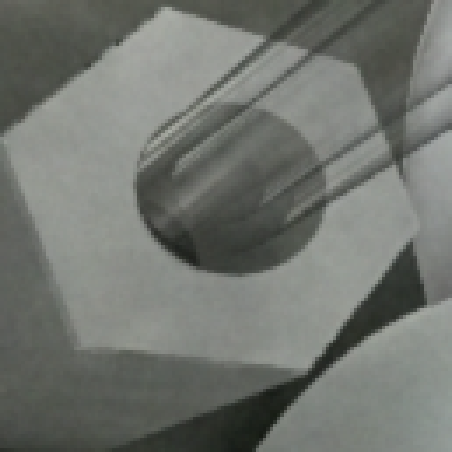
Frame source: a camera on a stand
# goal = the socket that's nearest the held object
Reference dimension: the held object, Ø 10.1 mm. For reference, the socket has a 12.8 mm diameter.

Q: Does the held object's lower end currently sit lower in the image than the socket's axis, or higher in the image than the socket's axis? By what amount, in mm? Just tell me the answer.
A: 0.9 mm lower

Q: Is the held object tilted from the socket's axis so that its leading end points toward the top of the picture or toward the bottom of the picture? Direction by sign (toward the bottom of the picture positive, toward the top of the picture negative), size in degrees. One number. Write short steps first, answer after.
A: Leading end at (219, 184)
20 mm back along its center line: (352, 87)
If it were straight, that would be at (354, 91)
The difference has a component of 2.9 px toward the top of the picture
At about 15.36 px/mm, that's 2.9 / 15.36 = 0.2 mm
Its back end leans asin(0.2 / 20) = 1° that way, so its leading end points toward the bottom of the picture
Answer: +1

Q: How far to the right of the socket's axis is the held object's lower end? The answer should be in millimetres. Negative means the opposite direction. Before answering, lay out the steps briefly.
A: Leading end at (219, 184), socket at (236, 187)
Gap along the axis ≈ 2.0 mm
Pushed straight in, it lands at (208, 192)
Its miss has a component of 25.7 px to the left
Scale that way ≈ 15.21 px/mm
Offset = 25.7 / 15.21 = 1.7 mm
Answer: -1.7
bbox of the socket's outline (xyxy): [135, 102, 326, 275]
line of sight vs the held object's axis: 26°
